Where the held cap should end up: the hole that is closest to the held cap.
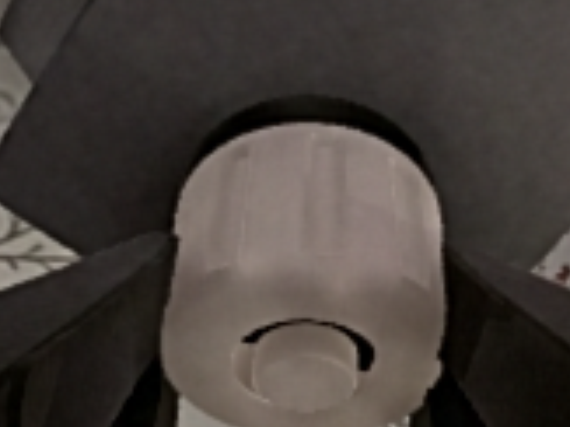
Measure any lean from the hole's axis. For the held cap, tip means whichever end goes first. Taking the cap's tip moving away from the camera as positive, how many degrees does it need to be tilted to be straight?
9°

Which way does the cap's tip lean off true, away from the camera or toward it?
Toward

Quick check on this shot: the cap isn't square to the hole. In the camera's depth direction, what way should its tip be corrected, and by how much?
Away from the camera, 9°

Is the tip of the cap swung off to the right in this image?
Yes.

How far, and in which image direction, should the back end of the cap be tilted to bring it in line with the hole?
2° to the right
